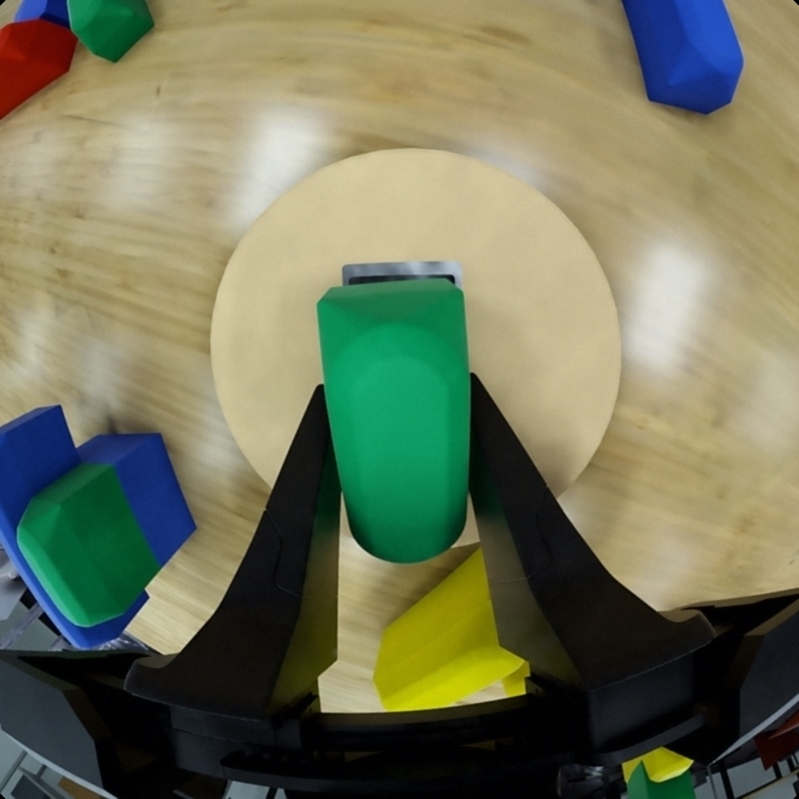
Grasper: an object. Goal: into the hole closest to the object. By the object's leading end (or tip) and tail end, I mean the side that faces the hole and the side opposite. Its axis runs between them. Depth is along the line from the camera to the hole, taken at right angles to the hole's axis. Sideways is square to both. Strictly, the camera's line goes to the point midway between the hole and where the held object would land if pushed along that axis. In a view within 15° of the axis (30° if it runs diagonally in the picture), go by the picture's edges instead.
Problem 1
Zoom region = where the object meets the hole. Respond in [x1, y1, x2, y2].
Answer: [280, 220, 610, 550]
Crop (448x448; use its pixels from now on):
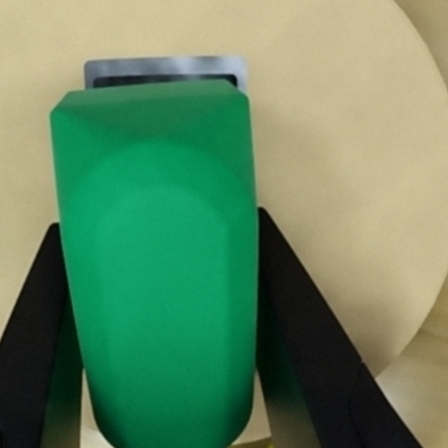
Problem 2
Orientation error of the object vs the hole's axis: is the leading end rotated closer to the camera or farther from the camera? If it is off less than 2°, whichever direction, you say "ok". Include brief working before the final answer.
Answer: Leading end at (158, 237)
30 mm back along its center line: (166, 315)
If it were straight, that would be at (130, 299)
The difference has a component of 1.8 px farther from the camera
At about 5.58 px/mm, that's 1.8 / 5.58 = 0.3 mm
Its tail end leans asin(0.3 / 30) = 1° that way, so its leading end points closer to the camera
Final answer: ok
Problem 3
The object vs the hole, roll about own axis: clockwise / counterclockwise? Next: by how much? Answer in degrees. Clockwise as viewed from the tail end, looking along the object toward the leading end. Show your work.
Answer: Across its leading end, its midline runs from (83, 243) to (233, 231)
Matched to the hole, that would run from (82, 241) to (233, 233)
So it's rolled about 2° counterclockwise
Final answer: counterclockwise, 2°
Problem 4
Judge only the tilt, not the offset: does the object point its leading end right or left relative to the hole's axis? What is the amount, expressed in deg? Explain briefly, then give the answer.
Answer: Leading end at (158, 237)
30 mm back along its center line: (166, 315)
If it were straight, that would be at (130, 299)
The difference has a component of 38.7 px right
At about 6.34 px/mm, that's 38.7 / 6.34 = 6.1 mm
Its tail end leans asin(6.1 / 30) = 12° that way, so its leading end points left
Final answer: left, 12°
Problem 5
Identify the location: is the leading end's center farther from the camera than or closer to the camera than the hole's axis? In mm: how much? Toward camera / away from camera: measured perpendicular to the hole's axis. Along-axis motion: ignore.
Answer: farther, 0.1 mm
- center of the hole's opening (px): (167, 212)
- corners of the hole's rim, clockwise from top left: (92, 77), (237, 73), (233, 334), (109, 329)
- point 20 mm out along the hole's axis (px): (155, 239)
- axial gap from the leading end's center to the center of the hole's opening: 17.6 mm
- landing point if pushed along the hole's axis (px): (168, 213)
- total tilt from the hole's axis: 12°
